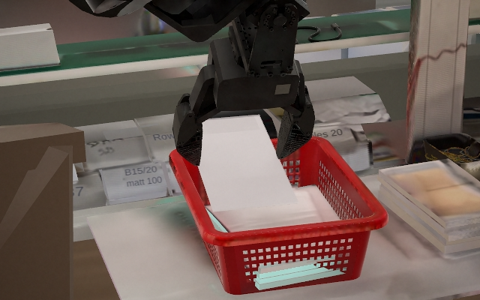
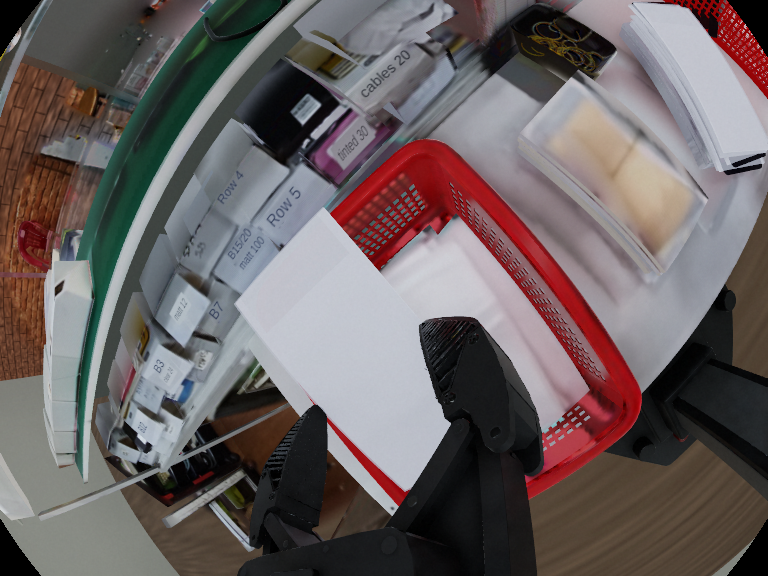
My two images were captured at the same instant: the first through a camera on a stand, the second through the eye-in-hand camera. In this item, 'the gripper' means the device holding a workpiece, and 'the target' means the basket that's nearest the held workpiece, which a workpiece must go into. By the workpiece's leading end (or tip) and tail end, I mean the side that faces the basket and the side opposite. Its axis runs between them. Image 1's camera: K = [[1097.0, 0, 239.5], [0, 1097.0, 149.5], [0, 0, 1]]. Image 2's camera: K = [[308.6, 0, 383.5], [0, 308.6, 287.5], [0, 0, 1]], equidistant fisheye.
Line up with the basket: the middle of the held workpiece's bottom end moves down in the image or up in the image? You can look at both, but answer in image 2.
Up
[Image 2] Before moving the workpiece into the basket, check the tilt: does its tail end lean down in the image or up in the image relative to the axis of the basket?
Down
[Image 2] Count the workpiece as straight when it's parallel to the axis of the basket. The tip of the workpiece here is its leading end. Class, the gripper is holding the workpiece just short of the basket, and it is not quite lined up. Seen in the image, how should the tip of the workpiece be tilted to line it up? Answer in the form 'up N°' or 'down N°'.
down 8°
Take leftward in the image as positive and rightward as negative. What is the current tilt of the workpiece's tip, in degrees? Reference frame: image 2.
8°
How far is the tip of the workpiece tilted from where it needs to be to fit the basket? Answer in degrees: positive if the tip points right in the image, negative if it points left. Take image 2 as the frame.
-8°
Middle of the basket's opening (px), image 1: [272, 181]
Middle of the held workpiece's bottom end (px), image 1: [237, 160]
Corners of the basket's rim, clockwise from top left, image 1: [178, 152], [317, 138], [380, 215], [217, 234]
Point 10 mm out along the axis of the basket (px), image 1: [272, 172]
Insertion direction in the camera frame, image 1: [0.02, 0.93, 0.37]
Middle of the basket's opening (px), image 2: [439, 362]
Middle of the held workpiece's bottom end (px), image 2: [368, 371]
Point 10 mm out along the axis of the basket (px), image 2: [436, 366]
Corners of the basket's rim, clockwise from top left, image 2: [263, 304], [425, 146], [635, 410], [437, 530]
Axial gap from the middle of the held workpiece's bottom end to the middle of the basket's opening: 18.8 mm
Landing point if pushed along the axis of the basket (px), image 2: [378, 363]
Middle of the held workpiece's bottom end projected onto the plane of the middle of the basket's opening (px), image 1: [238, 176]
